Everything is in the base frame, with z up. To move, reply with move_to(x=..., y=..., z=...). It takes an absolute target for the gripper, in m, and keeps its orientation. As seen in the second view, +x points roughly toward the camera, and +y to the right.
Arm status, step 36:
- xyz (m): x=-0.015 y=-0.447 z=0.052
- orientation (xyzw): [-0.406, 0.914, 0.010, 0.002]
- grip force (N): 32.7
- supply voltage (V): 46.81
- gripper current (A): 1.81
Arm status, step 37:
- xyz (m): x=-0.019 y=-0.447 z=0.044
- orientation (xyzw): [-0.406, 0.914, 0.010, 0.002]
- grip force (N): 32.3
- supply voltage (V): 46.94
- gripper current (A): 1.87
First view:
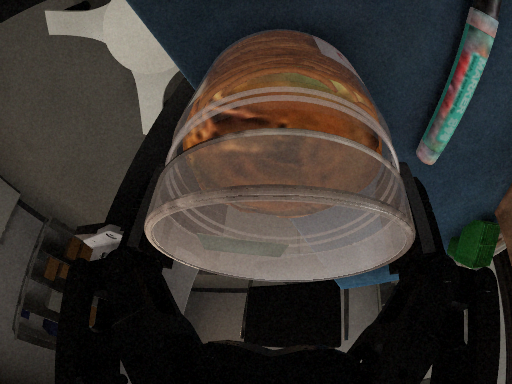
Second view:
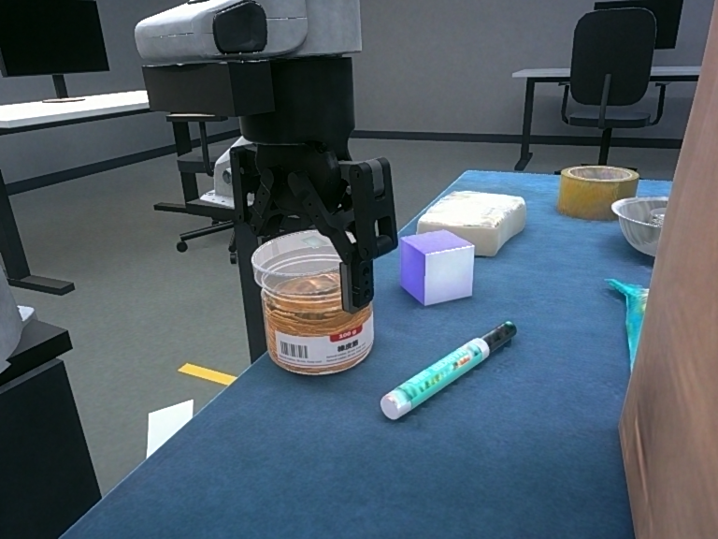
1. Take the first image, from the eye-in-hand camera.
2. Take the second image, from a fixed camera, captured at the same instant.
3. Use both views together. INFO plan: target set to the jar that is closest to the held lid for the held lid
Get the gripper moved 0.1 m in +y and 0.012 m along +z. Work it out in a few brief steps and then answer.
Now at x=-0.019 y=-0.447 z=0.044
Move by x=0.000 y=0.100 z=0.012
x: -0.019 + 0.000 = -0.019
y: -0.447 + 0.100 = -0.347
z: 0.044 + 0.012 = 0.056
Final answer: move_to(x=-0.019, y=-0.347, z=0.056)

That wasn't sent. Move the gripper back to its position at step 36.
move_to(x=-0.015, y=-0.447, z=0.052)
